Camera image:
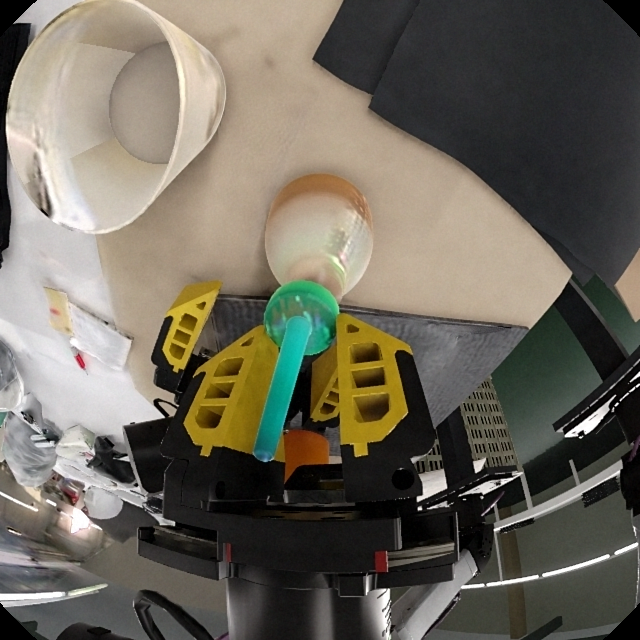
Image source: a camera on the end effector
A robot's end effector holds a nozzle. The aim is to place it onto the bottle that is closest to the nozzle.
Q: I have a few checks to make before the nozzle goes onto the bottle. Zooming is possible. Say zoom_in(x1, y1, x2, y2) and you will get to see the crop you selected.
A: zoom_in(140, 230, 480, 570)
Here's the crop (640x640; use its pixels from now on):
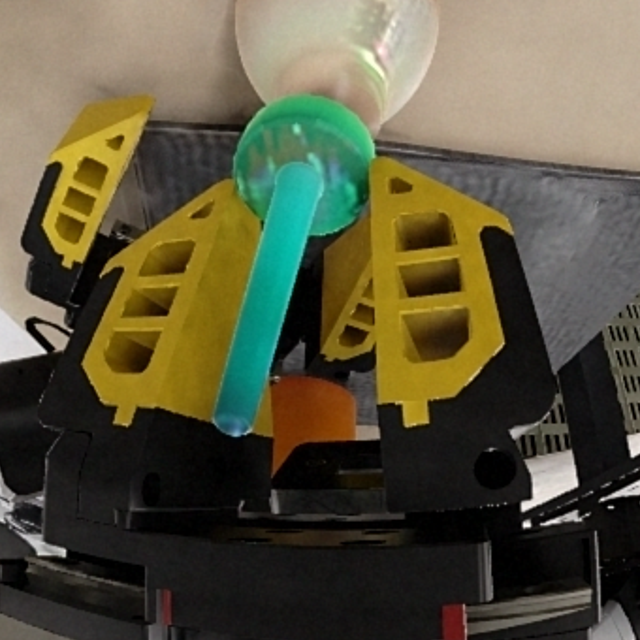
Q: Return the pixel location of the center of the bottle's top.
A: (330, 120)
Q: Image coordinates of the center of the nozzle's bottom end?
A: (308, 155)
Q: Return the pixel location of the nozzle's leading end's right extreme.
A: (375, 164)
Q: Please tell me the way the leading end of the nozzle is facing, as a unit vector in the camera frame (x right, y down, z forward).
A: [0.11, -0.50, 0.86]
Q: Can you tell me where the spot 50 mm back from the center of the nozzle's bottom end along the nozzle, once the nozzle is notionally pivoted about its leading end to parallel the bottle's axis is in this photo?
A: (291, 341)
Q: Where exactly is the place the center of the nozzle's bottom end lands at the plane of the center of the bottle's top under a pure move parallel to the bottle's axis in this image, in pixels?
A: (310, 140)
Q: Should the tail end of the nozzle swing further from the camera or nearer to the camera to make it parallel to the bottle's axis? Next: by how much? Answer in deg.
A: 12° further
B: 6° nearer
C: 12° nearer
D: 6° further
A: A
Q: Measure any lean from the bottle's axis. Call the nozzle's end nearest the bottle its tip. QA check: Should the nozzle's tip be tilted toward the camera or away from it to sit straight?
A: The tip should be tilted 12° toward the camera.
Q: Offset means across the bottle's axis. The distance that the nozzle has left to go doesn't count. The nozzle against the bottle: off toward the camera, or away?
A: away
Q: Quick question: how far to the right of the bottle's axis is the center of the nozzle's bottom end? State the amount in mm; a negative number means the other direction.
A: -4.6
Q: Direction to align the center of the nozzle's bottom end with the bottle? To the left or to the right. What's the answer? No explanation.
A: Right
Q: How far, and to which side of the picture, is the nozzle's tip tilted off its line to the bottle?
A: 6° to the right
